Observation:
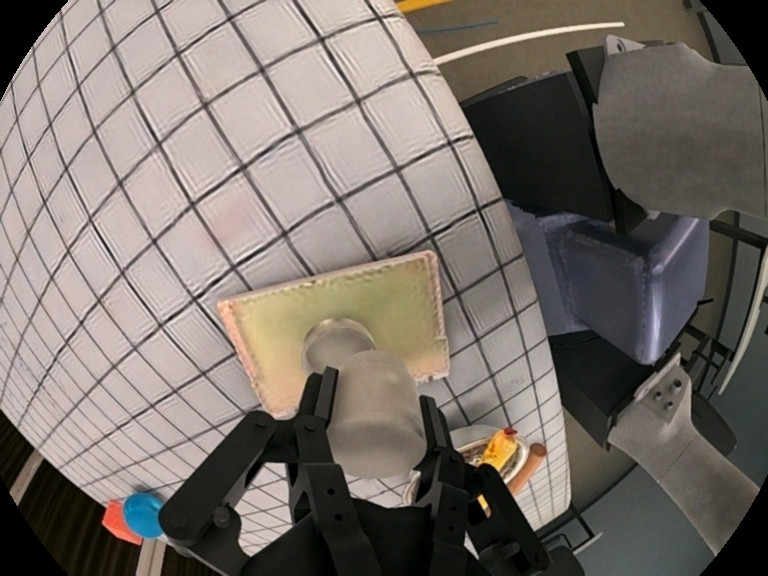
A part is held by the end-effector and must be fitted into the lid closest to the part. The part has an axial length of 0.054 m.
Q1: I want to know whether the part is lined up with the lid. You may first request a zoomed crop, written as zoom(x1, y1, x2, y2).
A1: zoom(240, 270, 440, 470)
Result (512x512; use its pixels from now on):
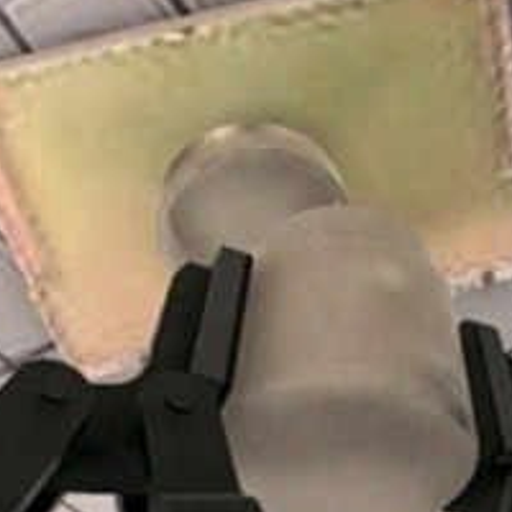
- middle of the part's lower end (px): [341, 280]
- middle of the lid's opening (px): [254, 233]
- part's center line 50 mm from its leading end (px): [342, 456]
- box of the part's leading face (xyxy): [250, 205, 433, 344]
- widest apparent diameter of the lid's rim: 178 px
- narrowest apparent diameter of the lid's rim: 144 px
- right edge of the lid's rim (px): [343, 216]
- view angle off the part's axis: 40°
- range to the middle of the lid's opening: 18.0 cm
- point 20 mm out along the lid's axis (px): [262, 286]
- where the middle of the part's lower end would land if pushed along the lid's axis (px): [331, 242]
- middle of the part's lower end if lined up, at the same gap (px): [260, 271]
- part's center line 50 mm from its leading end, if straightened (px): [391, 450]
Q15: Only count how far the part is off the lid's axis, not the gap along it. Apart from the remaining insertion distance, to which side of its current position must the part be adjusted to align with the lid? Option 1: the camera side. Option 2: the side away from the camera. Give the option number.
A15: 1
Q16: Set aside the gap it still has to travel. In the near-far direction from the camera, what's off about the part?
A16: It's too far from the camera.
